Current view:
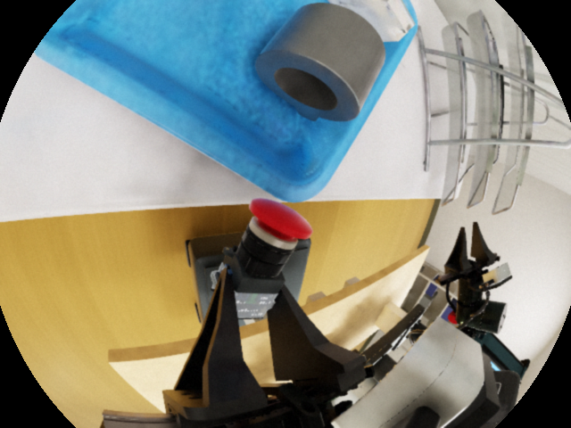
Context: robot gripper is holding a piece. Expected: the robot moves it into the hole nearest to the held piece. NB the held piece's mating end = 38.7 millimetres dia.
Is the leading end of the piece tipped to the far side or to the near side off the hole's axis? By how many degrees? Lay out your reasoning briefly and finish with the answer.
Leading end at [286, 208]
50 mm back along its center line: [250, 276]
If it were straight, that would be at [248, 279]
The difference has a component of 3.3 px to the far side
At about 0.73 px/mm, that's 3.3 / 0.73 = 4.5 mm
Its tail end leans asin(4.5 / 50) = 5° that way, so its leading end points to the near side
Final answer: Near side, 5 degrees
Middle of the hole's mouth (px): [305, 90]
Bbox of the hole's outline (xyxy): [274, 67, 337, 110]
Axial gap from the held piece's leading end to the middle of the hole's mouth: 67.6 mm
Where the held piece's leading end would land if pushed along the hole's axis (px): [340, 107]
